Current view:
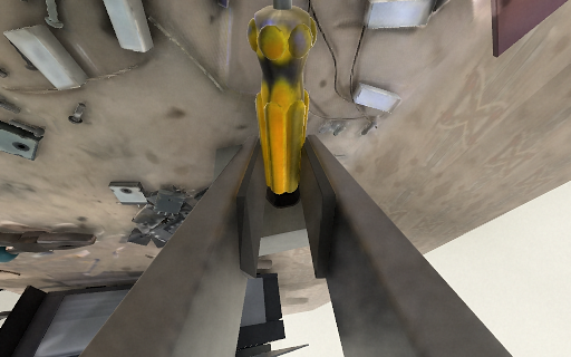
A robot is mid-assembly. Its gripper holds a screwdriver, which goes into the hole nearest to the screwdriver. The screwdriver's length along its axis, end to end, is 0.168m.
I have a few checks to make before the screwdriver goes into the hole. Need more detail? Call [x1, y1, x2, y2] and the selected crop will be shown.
[190, 60, 410, 280]
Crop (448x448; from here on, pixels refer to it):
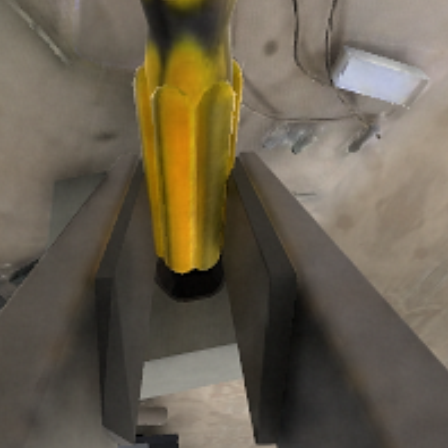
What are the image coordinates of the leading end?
[189, 250]
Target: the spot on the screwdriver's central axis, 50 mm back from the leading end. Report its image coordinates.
[188, 61]
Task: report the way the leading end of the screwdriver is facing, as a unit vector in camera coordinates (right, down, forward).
[-0.01, 0.63, 0.77]
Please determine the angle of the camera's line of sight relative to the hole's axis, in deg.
36°
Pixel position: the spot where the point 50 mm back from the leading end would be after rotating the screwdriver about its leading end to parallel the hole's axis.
[153, 61]
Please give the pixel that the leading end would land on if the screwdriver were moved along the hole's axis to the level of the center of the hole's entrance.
[193, 272]
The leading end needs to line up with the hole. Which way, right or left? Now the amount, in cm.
Left, 0.02 cm
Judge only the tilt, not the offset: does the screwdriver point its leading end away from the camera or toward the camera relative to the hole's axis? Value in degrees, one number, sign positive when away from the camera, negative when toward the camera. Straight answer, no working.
2
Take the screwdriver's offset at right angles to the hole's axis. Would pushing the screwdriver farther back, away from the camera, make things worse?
No
